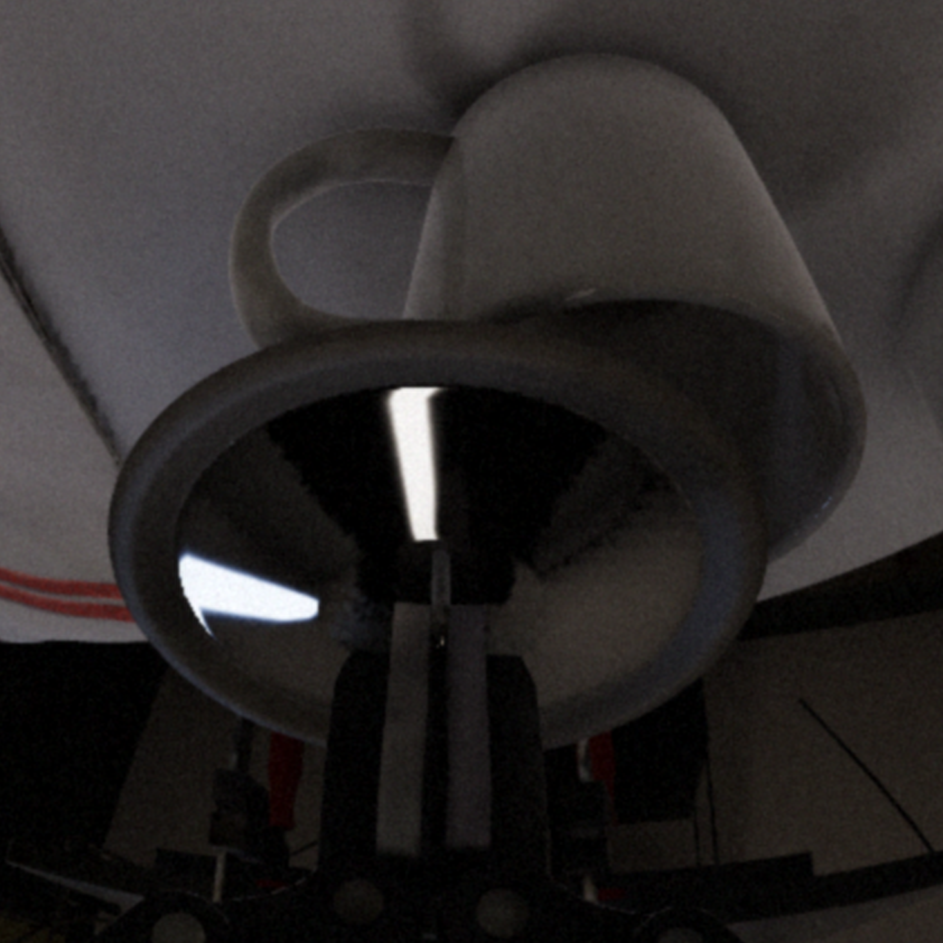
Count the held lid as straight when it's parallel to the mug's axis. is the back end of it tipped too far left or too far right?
right
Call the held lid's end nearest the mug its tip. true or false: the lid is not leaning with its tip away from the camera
false
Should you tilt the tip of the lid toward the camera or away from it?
toward
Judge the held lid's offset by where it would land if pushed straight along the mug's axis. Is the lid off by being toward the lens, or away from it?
Away from the lens, 2 mm.
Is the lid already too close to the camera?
No
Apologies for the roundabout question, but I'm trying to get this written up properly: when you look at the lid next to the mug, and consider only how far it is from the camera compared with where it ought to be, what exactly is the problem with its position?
It's too far from the camera
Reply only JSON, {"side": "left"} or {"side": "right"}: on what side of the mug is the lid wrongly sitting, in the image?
{"side": "left"}
